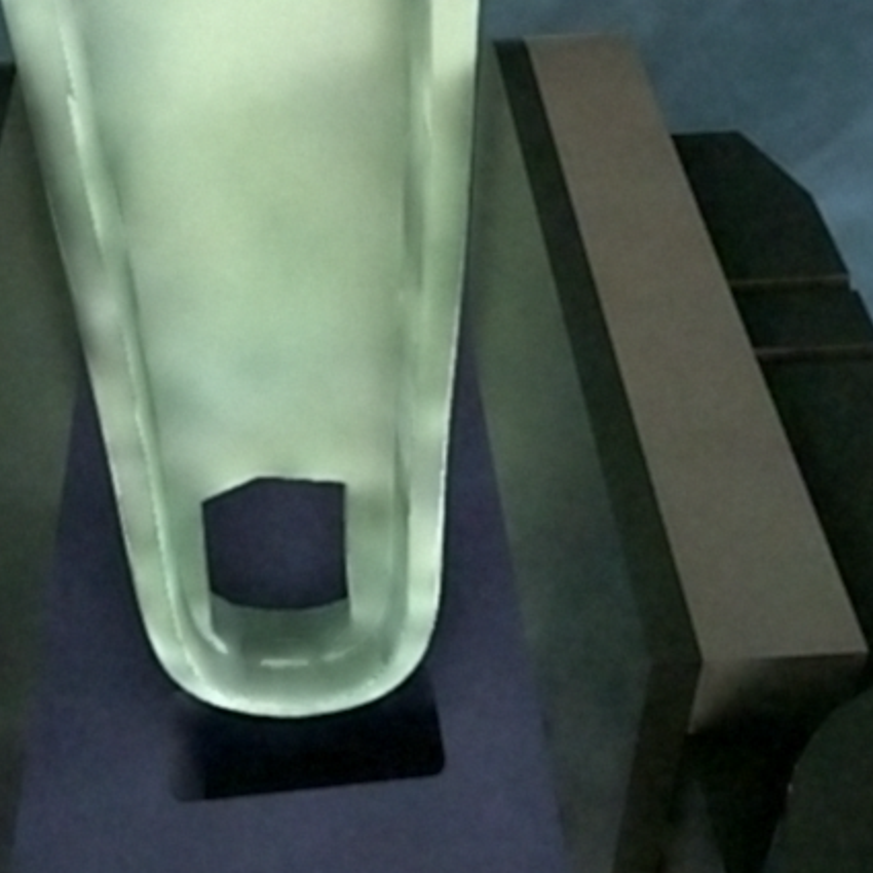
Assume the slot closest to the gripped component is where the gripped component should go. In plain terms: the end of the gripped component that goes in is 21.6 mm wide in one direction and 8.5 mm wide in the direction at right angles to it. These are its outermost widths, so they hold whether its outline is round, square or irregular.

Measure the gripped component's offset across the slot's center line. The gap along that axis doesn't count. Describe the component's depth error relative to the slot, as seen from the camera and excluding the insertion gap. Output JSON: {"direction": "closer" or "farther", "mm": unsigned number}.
{"direction": "farther", "mm": 4}
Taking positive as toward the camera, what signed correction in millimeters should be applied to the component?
+4 mm
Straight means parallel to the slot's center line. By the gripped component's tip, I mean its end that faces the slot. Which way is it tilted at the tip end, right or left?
left
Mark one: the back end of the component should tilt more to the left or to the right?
left
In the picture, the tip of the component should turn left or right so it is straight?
right
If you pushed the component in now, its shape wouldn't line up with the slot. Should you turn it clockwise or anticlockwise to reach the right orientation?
Turn it anticlockwise.
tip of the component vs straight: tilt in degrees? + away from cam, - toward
-3°
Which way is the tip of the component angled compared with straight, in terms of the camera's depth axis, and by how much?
Toward the camera, 3°
